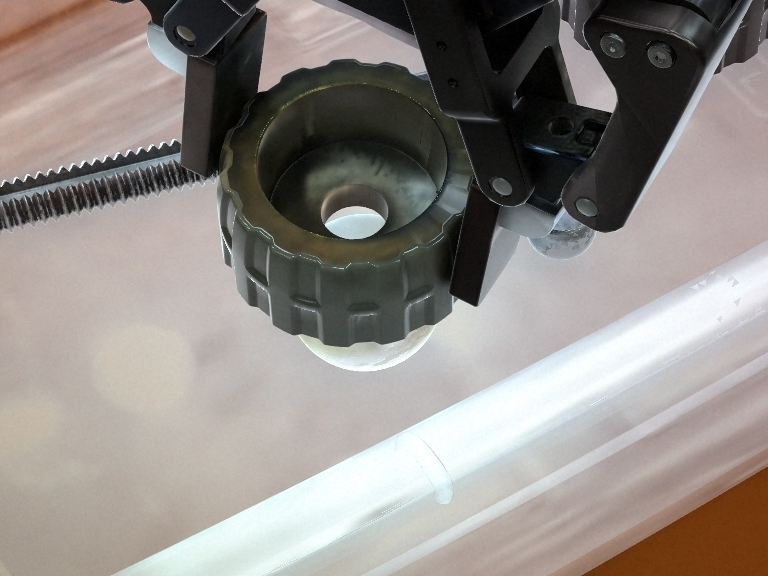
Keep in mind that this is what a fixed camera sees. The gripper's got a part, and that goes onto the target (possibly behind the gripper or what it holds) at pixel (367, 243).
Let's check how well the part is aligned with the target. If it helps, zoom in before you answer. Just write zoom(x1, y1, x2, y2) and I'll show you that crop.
zoom(150, 60, 540, 450)
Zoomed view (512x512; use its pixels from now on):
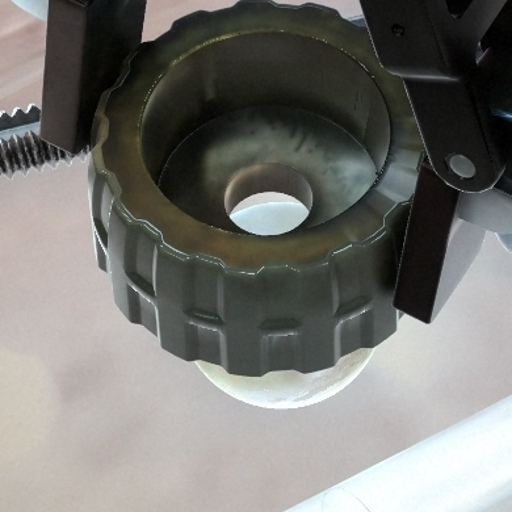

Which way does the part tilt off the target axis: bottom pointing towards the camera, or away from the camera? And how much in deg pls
Away, 5.9°

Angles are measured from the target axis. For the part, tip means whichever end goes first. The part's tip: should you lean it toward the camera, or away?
toward

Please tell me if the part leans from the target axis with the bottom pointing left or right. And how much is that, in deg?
Right, 3.0°

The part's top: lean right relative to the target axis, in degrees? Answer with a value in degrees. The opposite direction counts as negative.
-3.0

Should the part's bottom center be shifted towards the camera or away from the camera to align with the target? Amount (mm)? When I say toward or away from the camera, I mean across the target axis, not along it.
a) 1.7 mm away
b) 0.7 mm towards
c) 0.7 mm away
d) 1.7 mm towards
c

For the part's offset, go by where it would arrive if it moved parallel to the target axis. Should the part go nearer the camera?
No
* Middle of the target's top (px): (285, 240)
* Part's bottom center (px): (270, 230)
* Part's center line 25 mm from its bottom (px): (265, 146)
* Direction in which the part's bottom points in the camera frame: [0.02, 0.54, 0.84]
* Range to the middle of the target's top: 57.7 cm
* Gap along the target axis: 3.2 mm
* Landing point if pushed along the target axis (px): (269, 242)
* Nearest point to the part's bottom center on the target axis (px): (285, 228)
